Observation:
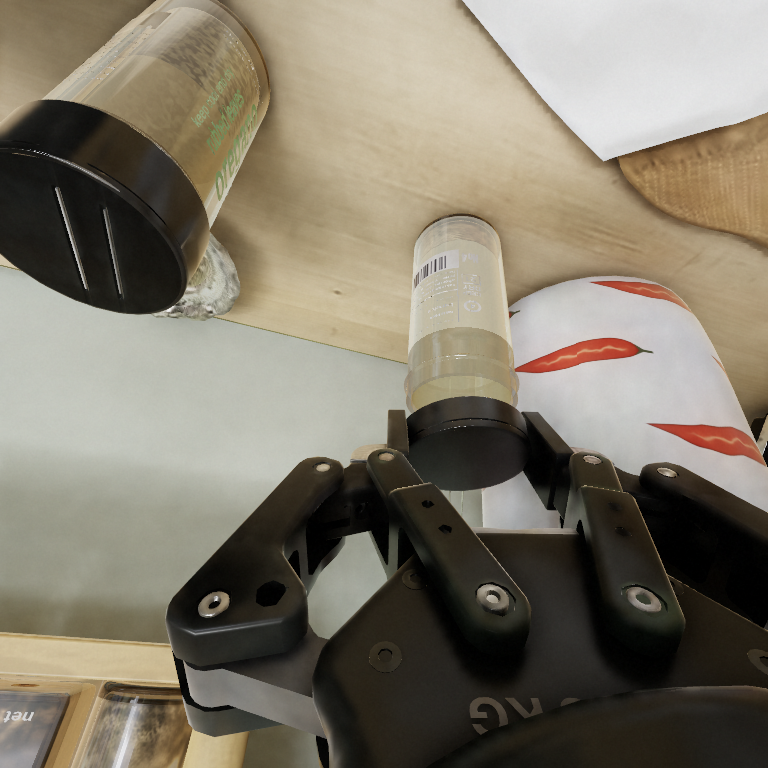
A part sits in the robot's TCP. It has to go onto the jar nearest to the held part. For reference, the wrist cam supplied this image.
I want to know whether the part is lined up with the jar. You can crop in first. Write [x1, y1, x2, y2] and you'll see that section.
[350, 340, 560, 550]
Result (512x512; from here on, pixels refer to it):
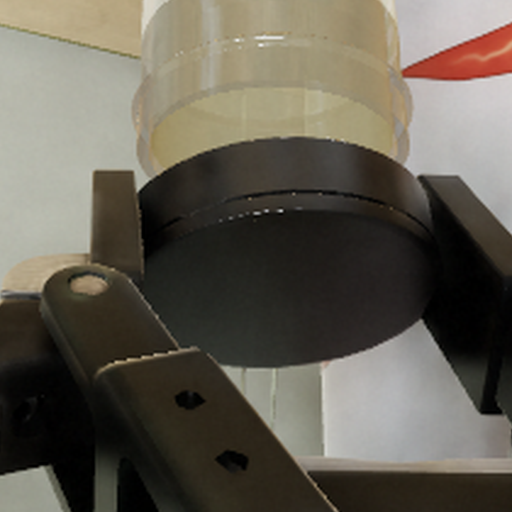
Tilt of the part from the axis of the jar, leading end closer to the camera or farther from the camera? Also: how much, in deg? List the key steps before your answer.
If it were straight, the part would be seen about 64° from end-on
It's seen about 57° from end-on
Its back end leans 64 - 57 = 7° closer to the camera, so its leading end points farther from the camera
Answer: 7° farther
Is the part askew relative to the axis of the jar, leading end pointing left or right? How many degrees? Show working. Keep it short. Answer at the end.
Leading end at (270, 230)
10 mm back along its center line: (278, 283)
If it were straight, that would be at (272, 286)
The difference has a component of 6.0 px right
At about 6.35 px/mm, that's 6.0 / 6.35 = 0.9 mm
Its back end leans asin(0.9 / 10) = 5° that way, so its leading end points left
Answer: 5° left
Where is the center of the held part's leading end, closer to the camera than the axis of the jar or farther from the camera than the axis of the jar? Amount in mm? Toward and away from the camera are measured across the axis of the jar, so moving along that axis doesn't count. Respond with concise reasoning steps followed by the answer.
Leading end at (270, 230), jar at (269, 155)
Gap along the axis ≈ 12.5 mm
Pushed straight on, it lands at (269, 165)
Its miss has a component of 9.8 px farther from the camera
Scale that way ≈ 2.9 px/mm
Offset = 9.8 / 2.9 = 3.4 mm
Answer: 3.4 mm farther
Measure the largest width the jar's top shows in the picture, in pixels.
273
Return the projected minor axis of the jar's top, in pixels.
135
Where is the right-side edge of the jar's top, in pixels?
(410, 152)
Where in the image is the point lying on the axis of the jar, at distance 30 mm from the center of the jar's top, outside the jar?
(274, 323)
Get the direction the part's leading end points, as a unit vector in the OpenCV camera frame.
[0.01, -0.76, 0.65]
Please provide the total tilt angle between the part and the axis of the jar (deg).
9
